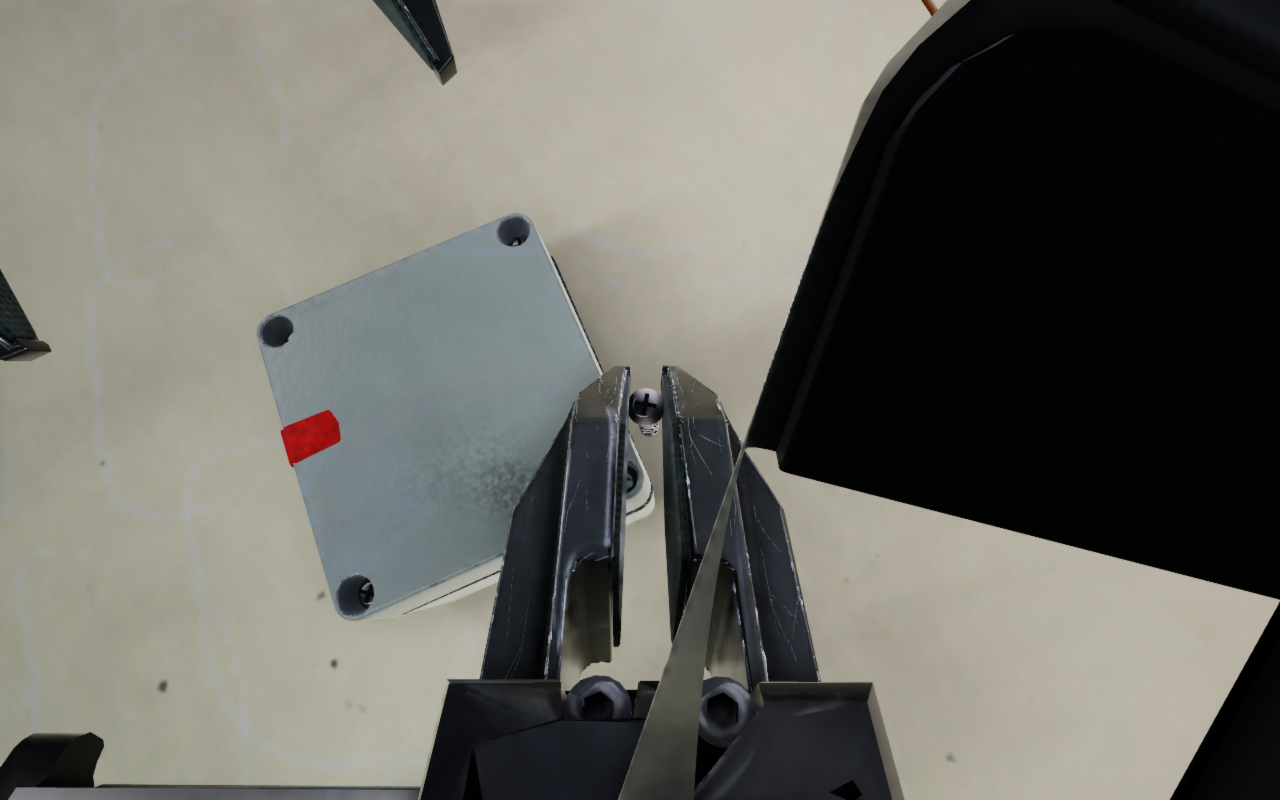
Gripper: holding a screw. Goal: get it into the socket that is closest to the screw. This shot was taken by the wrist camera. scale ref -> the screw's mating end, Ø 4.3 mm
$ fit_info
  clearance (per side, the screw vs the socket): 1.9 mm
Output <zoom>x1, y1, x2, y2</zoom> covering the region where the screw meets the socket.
<zoom>580, 320, 800, 540</zoom>
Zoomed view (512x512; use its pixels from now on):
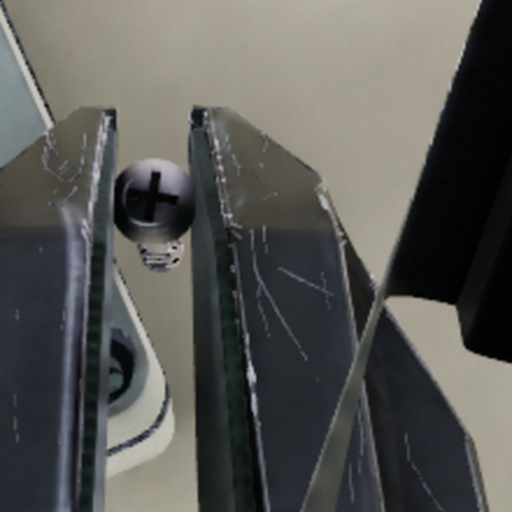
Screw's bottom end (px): (161, 253)
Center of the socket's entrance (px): (91, 364)
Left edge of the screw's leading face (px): (139, 253)
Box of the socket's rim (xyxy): [49, 322, 134, 407]
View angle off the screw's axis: 11°
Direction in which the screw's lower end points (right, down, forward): [0.05, 0.24, 0.97]

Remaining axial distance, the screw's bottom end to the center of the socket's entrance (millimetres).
Can't tell exactly when looking along the axis: about 0 to 10 mm. A side view would settle it.
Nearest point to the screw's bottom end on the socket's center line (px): (91, 363)

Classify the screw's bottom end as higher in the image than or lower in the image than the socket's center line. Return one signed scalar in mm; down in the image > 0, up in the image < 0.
-10.7

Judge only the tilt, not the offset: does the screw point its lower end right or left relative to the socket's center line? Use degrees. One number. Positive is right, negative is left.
-1
